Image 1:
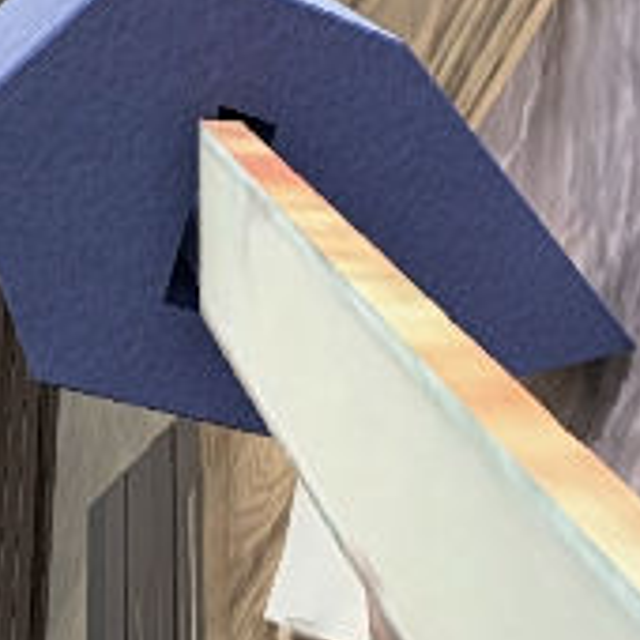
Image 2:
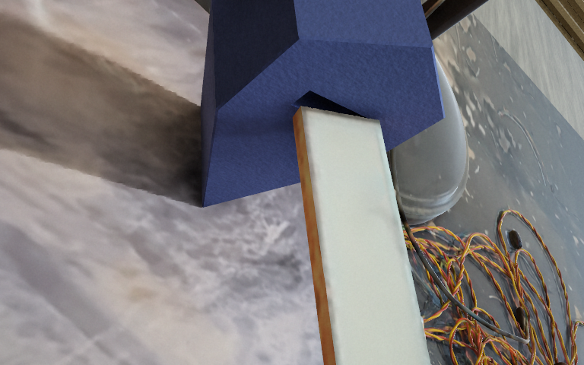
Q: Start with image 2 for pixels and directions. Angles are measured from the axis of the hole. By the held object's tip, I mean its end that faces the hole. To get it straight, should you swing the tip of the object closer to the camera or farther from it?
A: farther
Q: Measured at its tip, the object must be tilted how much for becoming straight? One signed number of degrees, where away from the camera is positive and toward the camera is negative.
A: +2°
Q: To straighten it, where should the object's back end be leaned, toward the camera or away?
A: It should be leaned toward the camera.
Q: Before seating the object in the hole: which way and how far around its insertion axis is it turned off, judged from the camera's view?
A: counterclockwise 16°
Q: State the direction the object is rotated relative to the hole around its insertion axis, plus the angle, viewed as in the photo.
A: counterclockwise, 16°
